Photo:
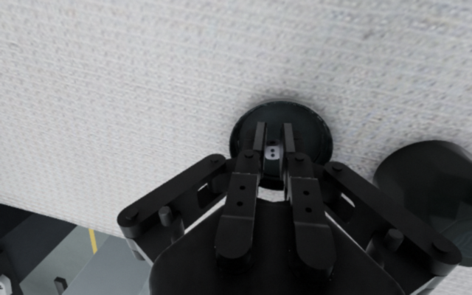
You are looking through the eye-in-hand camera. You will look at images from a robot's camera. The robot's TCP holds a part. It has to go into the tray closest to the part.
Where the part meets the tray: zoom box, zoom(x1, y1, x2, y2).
zoom(190, 10, 410, 230)
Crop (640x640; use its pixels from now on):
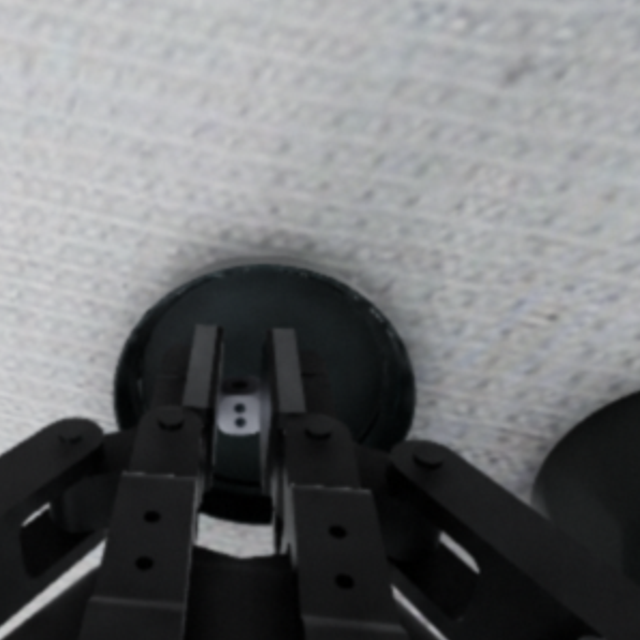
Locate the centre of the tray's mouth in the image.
[258, 409]
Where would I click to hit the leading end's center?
[240, 394]
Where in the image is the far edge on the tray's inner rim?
[253, 523]
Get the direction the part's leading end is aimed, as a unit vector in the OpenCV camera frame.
[0.15, -0.48, 0.86]
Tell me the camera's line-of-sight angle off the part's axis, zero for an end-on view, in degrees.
28°
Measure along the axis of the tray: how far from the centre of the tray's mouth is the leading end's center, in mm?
3.6 mm
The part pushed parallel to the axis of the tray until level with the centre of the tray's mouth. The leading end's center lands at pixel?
[241, 387]
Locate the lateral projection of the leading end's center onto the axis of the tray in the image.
[258, 415]
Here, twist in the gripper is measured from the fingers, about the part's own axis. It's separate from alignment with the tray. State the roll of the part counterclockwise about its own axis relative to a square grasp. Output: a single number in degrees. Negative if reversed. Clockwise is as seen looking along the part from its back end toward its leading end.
6
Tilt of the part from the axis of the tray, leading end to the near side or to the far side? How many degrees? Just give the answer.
0°
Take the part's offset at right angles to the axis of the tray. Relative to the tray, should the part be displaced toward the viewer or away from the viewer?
Away from the viewer
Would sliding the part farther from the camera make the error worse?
No
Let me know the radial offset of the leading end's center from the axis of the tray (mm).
8.0 mm
